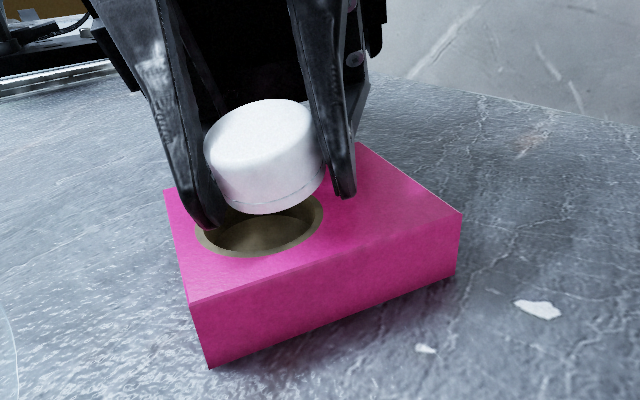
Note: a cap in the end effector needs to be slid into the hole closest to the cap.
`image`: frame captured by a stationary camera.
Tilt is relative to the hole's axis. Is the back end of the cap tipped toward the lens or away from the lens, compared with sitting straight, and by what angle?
Toward the lens, 11.1°
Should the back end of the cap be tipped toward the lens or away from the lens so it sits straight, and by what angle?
Away from the lens, 11.1°
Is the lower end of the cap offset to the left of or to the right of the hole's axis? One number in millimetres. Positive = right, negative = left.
5.7
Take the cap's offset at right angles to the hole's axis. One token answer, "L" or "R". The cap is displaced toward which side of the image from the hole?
R
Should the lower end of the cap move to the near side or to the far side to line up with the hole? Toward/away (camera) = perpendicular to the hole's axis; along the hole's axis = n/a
Near side
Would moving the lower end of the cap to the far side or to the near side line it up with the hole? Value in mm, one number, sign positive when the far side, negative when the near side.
-3.6
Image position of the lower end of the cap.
(273, 175)
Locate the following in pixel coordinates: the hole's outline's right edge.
(314, 208)
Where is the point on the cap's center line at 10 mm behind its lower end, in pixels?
(263, 147)
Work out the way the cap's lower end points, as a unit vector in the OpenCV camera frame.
[0.20, 0.70, 0.68]
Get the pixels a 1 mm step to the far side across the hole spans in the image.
1.9
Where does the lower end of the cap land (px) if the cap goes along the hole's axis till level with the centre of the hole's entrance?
(278, 207)
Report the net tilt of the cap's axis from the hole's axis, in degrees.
14.8
